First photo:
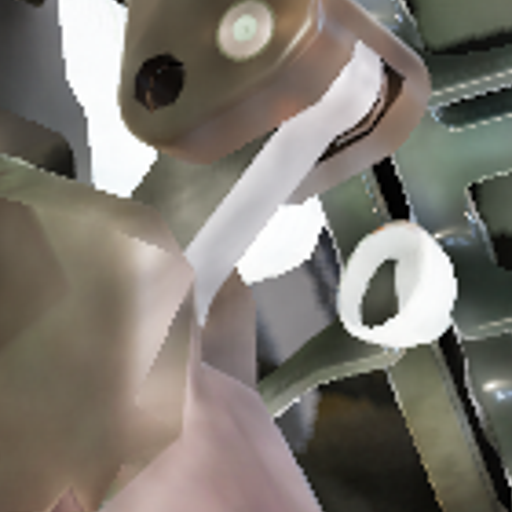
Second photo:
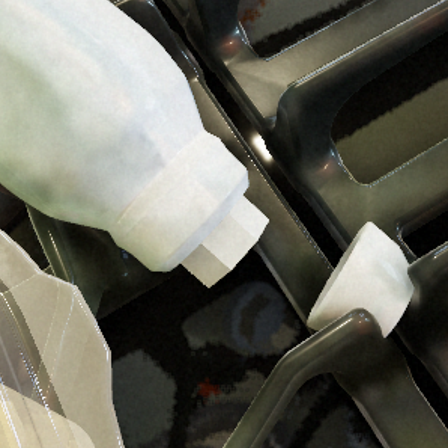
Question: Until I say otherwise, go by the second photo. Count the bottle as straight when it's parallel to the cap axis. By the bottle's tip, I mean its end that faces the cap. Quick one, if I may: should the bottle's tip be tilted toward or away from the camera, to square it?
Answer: Toward
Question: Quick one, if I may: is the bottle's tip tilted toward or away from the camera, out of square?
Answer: Away
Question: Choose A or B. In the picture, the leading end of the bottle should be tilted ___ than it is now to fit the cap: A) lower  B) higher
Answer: B
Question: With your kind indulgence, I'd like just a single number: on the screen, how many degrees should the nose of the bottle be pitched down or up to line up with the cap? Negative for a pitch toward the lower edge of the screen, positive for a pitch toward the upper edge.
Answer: +10.8°
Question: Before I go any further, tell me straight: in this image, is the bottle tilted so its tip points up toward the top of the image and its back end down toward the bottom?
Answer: No
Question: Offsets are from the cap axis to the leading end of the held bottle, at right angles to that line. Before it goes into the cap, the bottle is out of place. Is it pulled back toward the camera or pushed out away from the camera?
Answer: Pushed out
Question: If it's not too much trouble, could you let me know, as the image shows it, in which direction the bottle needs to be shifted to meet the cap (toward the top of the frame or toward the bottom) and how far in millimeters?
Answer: Toward the top of the frame, 9.7 mm
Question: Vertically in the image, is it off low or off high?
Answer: Low
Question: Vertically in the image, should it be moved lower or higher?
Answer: Higher
